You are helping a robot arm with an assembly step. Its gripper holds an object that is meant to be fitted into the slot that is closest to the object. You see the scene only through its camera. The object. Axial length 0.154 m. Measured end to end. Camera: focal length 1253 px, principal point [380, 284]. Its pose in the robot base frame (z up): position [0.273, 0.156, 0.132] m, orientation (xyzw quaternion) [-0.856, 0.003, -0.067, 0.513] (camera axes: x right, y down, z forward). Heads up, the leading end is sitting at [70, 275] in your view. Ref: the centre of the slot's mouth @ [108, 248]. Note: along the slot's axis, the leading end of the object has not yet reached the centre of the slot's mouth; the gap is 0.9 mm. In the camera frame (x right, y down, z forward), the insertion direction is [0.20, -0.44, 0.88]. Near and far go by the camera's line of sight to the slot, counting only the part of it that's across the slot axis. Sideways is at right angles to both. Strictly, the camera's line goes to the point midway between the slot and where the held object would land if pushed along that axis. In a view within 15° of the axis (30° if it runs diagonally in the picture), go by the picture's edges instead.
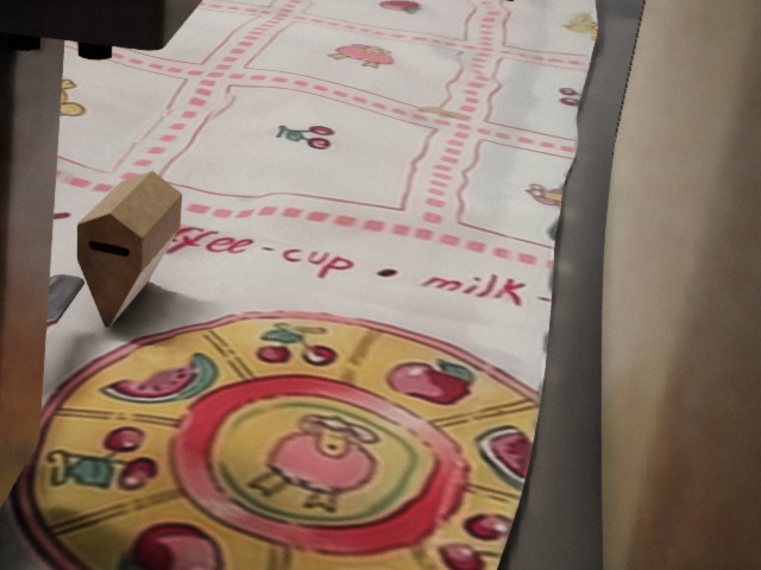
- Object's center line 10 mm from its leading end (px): [55, 295]
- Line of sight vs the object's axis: 28°
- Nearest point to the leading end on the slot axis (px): [107, 250]
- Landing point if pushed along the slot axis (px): [72, 273]
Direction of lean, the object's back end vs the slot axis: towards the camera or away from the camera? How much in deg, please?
8° towards
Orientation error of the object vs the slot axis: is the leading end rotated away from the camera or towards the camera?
Away
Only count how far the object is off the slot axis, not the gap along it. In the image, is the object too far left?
Yes
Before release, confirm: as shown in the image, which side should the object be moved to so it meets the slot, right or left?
Right
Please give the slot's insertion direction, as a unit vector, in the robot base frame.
[0.27, 0.96, 0.00]
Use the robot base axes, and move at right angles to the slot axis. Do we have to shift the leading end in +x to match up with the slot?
Yes
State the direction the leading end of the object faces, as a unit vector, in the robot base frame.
[0.14, 0.99, -0.08]
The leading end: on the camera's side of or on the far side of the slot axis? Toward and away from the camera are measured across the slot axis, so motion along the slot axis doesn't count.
Far side
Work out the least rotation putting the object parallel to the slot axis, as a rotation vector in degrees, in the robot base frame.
[5, -1, -8]
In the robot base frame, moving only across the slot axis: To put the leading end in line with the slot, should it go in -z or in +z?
+z
